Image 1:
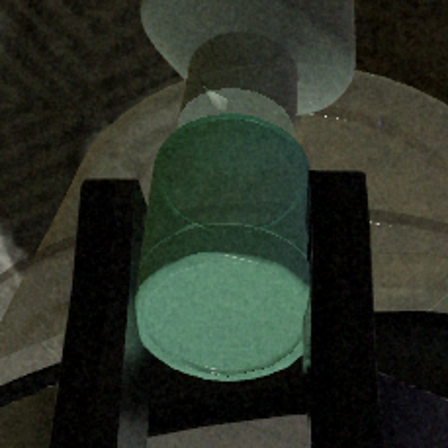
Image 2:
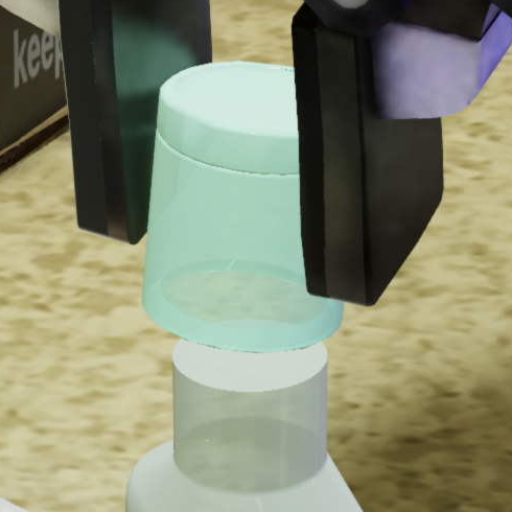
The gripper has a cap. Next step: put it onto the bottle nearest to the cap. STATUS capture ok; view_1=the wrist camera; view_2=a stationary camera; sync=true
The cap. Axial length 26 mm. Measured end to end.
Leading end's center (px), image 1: (231, 174)
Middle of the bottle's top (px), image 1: (235, 133)
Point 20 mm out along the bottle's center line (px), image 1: (221, 242)
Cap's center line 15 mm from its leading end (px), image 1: (228, 254)
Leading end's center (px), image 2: (241, 310)
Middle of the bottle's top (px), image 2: (249, 354)
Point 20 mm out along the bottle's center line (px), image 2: (248, 193)
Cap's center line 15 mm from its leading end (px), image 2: (254, 185)
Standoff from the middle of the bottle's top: 6.4 mm
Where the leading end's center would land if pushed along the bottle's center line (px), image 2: (242, 361)
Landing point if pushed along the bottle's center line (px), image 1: (235, 141)
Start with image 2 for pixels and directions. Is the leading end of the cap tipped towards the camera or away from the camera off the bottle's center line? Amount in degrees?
3 degrees towards
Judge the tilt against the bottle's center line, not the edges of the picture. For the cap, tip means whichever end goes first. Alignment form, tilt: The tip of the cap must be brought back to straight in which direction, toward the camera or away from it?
The tip must be brought back 3° away from the camera.
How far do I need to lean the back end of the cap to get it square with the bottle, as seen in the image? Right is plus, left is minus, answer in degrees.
-6°
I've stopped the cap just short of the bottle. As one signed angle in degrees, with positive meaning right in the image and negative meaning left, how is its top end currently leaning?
6°
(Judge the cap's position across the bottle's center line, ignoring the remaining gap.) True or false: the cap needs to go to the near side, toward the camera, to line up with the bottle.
False
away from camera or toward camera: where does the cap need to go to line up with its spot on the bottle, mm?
away from camera, 1.6 mm
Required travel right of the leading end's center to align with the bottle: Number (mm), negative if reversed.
0.9
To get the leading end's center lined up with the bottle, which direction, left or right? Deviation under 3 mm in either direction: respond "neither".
neither
